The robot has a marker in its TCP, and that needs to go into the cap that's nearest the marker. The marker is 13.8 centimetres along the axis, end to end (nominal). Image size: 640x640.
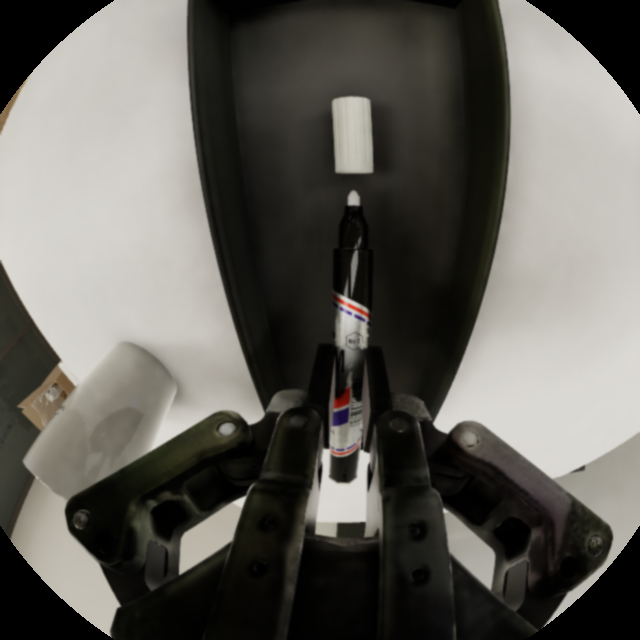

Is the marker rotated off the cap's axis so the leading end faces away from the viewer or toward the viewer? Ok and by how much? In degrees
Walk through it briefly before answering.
Leading end at [353, 190]
50 mm back along its center line: [351, 325]
If it were straight, that would be at [354, 308]
The difference has a component of 22.1 px toward the viewer
At about 1.41 px/mm, that's 22.1 / 1.41 = 15.7 mm
Its back end leans asin(15.7 / 50) = 18° that way, so its leading end points away from the viewer
Answer: away, 18 degrees

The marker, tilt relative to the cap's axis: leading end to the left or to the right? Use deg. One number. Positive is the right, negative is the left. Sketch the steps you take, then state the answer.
Leading end at [353, 190]
50 mm back along its center line: [351, 325]
If it were straight, that would be at [354, 308]
The difference has a component of 2.2 px to the left
At about 2.45 px/mm, that's 2.2 / 2.45 = 0.9 mm
Its back end leans asin(0.9 / 50) = 1° that way, so its leading end points to the right
Answer: +1
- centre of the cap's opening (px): [354, 172]
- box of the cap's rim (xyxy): [338, 171, 370, 173]
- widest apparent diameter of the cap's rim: 32 px
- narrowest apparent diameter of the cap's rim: 2 px
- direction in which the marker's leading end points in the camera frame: [-0.01, -0.95, -0.30]
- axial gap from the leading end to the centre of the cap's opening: 6.3 mm
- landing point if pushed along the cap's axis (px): [353, 173]
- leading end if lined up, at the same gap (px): [354, 189]
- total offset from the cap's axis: 3.7 mm
